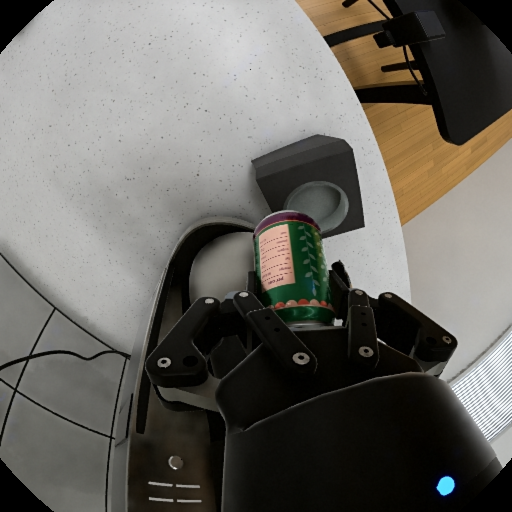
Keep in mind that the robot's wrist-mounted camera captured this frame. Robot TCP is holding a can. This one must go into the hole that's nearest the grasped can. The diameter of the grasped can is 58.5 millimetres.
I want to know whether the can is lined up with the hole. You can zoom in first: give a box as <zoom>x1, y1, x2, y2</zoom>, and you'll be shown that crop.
<zoom>170, 140, 410, 380</zoom>
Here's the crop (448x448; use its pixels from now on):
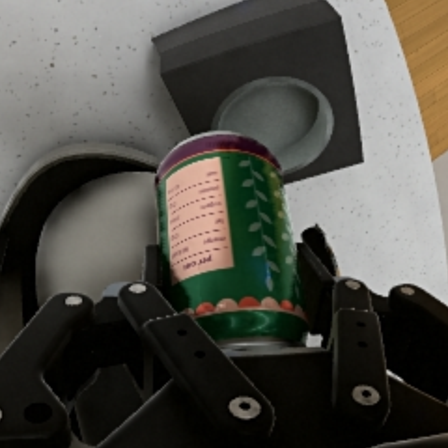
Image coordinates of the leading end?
[217, 172]
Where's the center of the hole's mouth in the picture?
[273, 131]
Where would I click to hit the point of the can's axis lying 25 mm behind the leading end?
[222, 214]
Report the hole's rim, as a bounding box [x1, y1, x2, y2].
[217, 82, 327, 172]
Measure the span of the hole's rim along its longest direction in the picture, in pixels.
111
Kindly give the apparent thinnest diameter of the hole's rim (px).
89
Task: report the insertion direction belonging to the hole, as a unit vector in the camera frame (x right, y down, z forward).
[0.02, -0.75, 0.67]
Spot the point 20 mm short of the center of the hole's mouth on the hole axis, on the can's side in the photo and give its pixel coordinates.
[280, 154]
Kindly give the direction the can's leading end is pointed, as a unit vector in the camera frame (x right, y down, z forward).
[0.00, -0.80, 0.61]
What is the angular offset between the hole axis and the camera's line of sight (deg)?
38
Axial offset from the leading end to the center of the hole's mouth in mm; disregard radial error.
36.6 mm
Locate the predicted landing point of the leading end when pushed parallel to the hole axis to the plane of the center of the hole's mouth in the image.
[211, 125]
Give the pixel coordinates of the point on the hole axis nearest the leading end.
[286, 177]
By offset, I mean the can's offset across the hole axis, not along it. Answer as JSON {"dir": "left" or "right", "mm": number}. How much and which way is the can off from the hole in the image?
{"dir": "left", "mm": 31.8}
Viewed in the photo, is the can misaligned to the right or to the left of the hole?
Left
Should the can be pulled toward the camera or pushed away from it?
pushed
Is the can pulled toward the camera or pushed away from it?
pulled
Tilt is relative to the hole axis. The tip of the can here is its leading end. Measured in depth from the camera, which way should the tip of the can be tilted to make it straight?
Away from the camera
